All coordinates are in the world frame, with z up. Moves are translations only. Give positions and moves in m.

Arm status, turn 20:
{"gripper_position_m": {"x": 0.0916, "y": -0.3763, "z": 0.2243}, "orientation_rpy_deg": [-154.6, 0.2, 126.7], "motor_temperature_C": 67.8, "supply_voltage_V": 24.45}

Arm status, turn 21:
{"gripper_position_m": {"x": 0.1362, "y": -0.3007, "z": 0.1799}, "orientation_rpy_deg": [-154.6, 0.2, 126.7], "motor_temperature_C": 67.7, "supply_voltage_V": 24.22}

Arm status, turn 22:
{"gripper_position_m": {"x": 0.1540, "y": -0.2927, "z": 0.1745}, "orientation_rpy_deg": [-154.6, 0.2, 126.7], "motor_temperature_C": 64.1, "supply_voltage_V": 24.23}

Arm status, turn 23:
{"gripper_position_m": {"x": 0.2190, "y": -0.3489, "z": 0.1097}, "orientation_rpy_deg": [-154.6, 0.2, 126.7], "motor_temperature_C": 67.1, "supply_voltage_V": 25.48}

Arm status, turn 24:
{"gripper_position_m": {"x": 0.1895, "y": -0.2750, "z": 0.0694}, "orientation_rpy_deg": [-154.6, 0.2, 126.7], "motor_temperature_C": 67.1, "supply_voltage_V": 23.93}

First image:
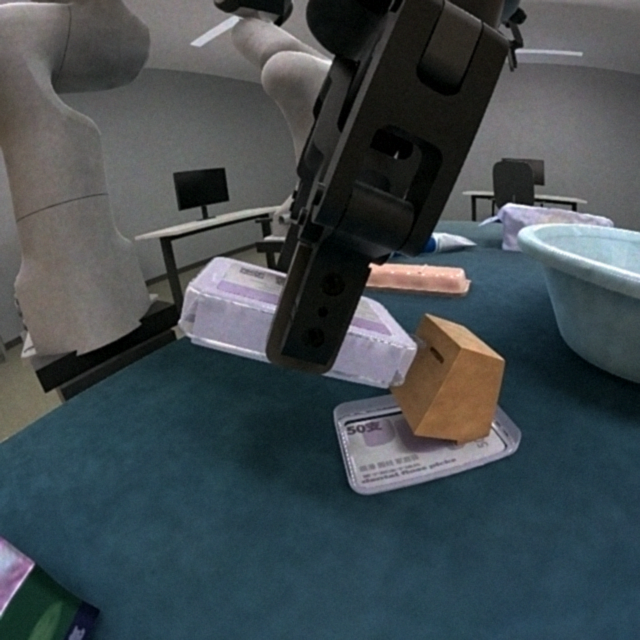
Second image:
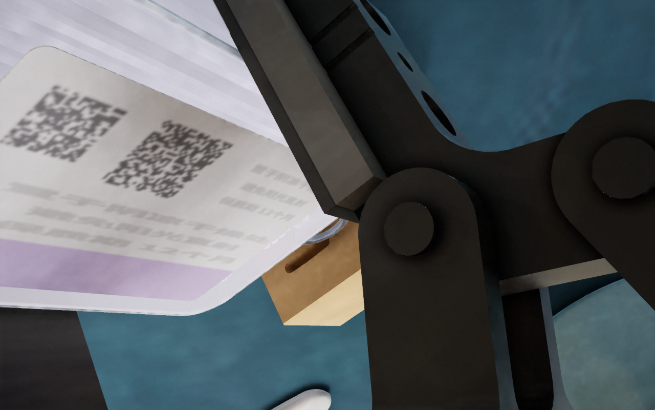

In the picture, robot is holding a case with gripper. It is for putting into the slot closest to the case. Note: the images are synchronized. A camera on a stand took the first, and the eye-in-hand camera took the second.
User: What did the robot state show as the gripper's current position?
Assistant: {"x": 0.1895, "y": -0.2750, "z": 0.0694}

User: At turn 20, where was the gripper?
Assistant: {"x": 0.0916, "y": -0.3763, "z": 0.2243}
